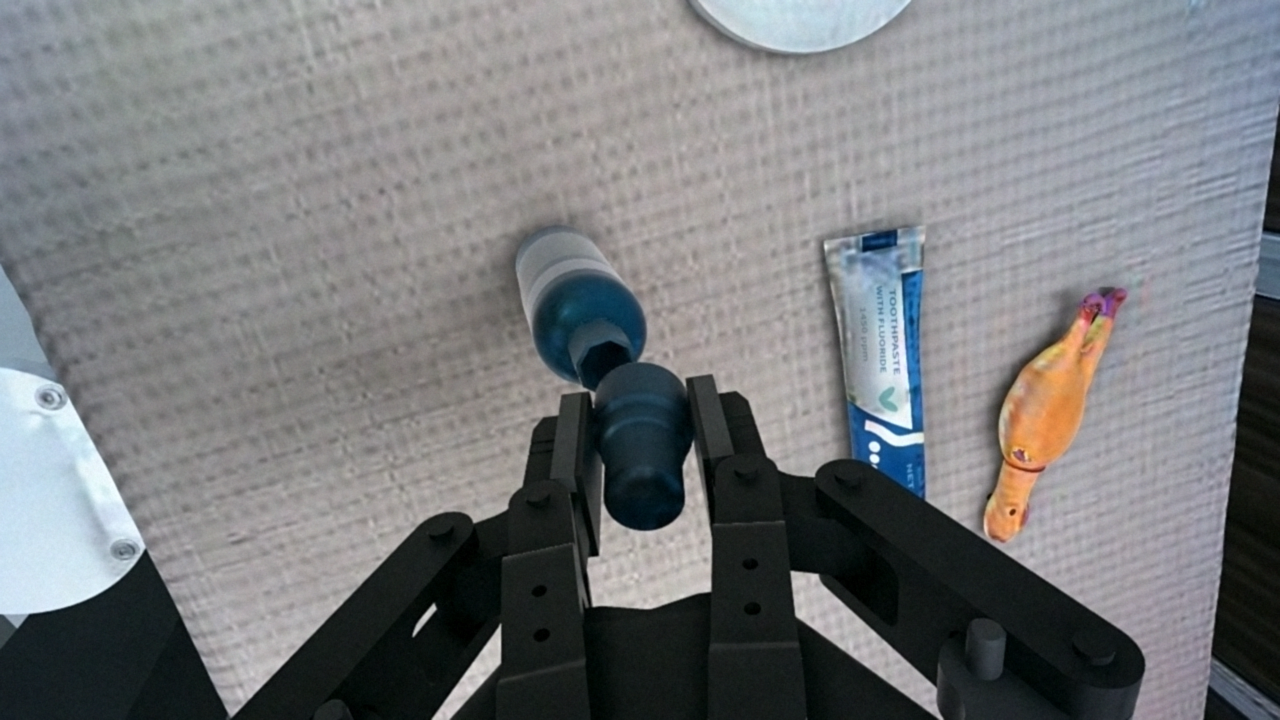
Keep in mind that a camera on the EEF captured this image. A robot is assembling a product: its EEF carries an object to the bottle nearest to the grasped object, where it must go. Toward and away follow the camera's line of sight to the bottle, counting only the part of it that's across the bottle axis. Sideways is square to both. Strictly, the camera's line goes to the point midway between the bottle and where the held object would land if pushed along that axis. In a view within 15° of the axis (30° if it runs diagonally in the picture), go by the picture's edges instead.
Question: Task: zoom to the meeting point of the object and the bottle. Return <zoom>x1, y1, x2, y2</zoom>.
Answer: <zoom>490, 270, 770, 550</zoom>
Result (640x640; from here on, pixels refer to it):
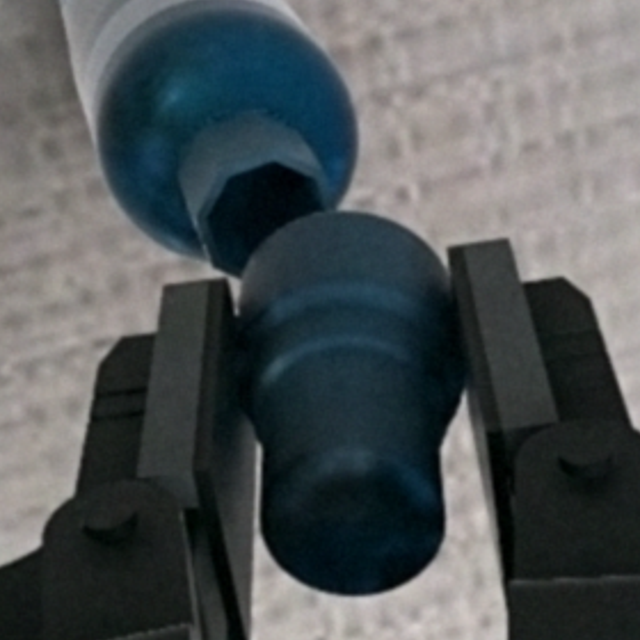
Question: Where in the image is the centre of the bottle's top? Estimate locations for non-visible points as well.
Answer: [268, 219]
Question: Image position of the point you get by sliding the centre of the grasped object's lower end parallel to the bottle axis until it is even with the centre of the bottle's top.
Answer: [299, 213]
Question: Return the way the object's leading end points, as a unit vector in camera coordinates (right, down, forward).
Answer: [-0.04, -0.46, 0.89]
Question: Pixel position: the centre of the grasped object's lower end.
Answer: [347, 300]
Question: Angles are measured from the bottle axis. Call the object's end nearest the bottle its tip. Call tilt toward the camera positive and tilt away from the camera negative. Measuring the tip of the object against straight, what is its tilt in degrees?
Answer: +2.5°
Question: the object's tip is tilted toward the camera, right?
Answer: yes
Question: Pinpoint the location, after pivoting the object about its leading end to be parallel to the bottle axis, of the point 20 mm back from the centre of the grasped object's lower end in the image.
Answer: [388, 375]
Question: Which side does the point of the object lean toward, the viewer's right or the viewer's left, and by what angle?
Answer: The viewer's right, 12.1°
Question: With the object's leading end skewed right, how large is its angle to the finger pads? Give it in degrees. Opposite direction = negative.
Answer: -0.4
